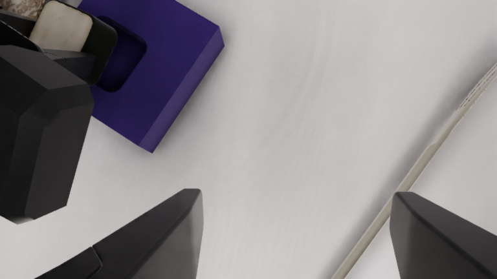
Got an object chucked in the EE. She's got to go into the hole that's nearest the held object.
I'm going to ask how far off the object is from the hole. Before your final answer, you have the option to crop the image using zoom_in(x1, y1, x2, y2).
zoom_in(0, 0, 170, 170)
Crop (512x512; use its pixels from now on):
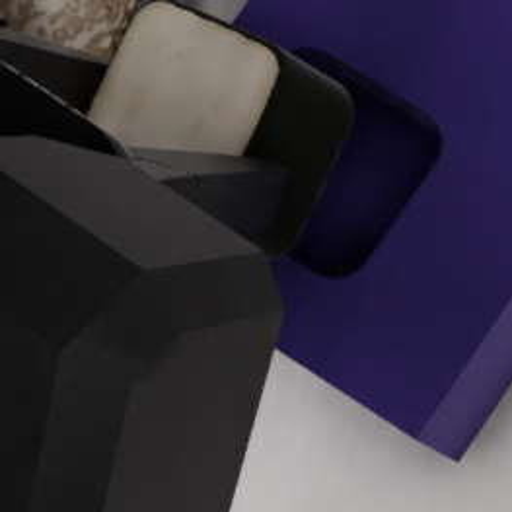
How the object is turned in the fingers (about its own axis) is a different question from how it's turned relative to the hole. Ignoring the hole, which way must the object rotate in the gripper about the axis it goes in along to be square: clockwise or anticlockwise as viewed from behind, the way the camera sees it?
clockwise
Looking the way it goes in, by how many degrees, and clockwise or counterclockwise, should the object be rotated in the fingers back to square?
It should be rotated 6.0° clockwise back to square.
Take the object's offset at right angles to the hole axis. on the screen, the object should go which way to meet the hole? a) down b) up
b
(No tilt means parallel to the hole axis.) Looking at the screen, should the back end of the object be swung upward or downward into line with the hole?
upward
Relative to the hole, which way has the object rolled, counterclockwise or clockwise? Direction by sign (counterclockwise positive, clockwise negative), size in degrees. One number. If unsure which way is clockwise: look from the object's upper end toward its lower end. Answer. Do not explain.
5.3
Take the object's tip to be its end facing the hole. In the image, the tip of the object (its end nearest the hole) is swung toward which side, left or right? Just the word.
right
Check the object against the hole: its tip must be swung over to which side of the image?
Left
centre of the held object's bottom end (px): (253, 150)
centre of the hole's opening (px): (320, 160)
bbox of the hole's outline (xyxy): [184, 33, 457, 292]
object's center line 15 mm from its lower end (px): (205, 126)
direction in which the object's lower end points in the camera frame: [0.31, 0.13, 0.94]
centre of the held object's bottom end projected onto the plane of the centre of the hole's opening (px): (270, 165)
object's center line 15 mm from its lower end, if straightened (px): (223, 123)
